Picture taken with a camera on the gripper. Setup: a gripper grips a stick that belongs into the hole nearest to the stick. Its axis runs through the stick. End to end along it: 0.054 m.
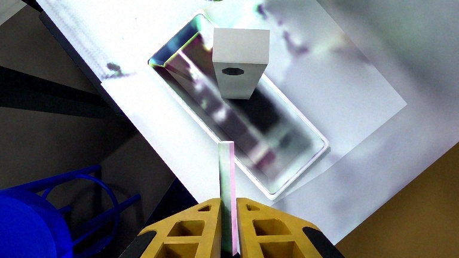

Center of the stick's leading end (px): [226, 142]
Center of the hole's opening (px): [233, 71]
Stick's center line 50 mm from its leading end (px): [229, 242]
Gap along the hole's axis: 33 mm
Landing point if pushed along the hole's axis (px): [229, 73]
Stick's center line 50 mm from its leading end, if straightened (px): [221, 249]
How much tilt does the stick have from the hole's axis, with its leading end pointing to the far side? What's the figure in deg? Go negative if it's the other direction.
-6
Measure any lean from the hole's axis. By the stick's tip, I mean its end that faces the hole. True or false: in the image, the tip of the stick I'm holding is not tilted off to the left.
False
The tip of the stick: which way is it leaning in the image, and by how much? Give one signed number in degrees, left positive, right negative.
4°
